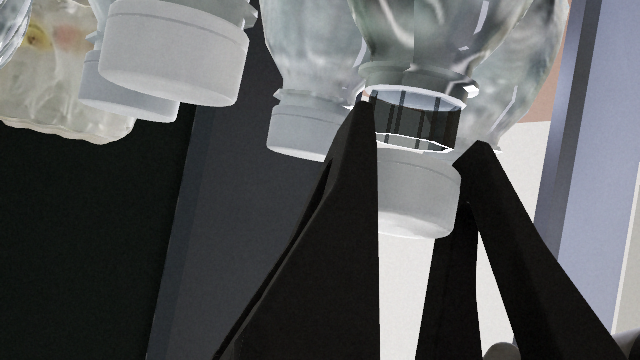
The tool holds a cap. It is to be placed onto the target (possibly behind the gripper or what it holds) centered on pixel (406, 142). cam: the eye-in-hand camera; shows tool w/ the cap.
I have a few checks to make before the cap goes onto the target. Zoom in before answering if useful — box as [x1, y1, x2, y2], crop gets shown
[320, 80, 480, 240]
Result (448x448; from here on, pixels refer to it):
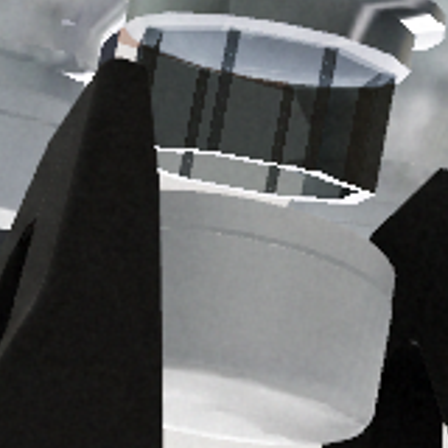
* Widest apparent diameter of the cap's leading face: 331 px
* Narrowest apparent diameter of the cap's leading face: 99 px
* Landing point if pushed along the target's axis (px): (244,173)
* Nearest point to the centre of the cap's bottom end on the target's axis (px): (229,248)
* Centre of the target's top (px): (242,175)
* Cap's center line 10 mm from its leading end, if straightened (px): (209,360)
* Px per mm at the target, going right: 11.4
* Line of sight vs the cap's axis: 72°
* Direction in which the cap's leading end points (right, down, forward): [0.20, -0.94, 0.26]
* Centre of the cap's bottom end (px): (230,247)
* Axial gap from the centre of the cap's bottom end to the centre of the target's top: 6.6 mm
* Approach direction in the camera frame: [0.19, -0.98, 0.05]
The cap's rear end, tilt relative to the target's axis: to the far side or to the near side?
Near side
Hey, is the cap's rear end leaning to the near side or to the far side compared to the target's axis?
Near side
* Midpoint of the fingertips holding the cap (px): (262,151)
